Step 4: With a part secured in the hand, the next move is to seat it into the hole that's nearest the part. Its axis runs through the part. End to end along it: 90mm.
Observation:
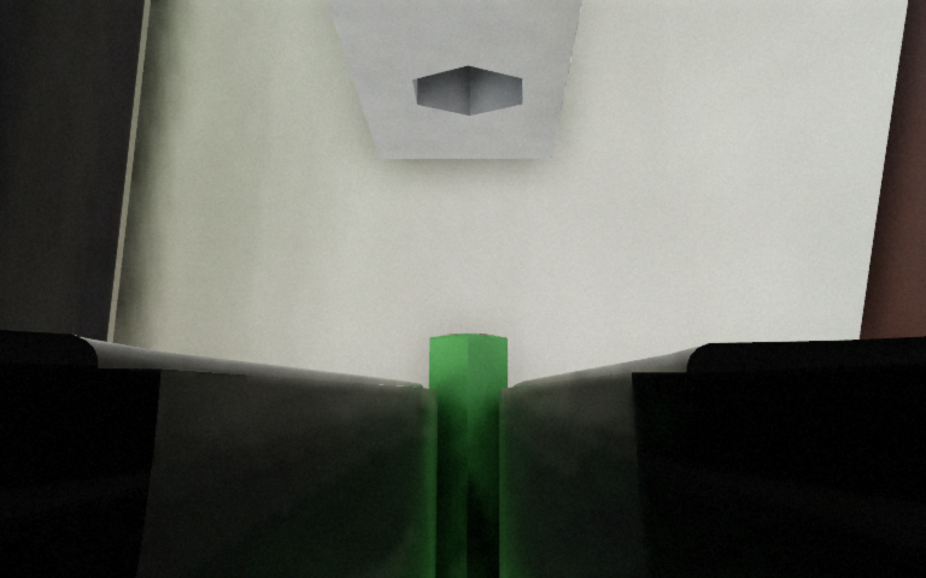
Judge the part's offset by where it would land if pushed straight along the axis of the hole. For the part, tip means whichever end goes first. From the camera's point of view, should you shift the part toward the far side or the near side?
The near side
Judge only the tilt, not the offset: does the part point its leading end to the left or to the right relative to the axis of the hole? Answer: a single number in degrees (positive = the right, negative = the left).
0
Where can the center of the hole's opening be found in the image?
(469, 92)
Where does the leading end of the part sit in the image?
(469, 338)
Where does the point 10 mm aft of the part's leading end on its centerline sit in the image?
(468, 453)
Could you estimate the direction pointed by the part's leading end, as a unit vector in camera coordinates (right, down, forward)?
[0.01, -0.97, 0.22]
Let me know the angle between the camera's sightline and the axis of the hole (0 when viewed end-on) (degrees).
66
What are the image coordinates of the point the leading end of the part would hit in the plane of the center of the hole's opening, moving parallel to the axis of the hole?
(470, 100)
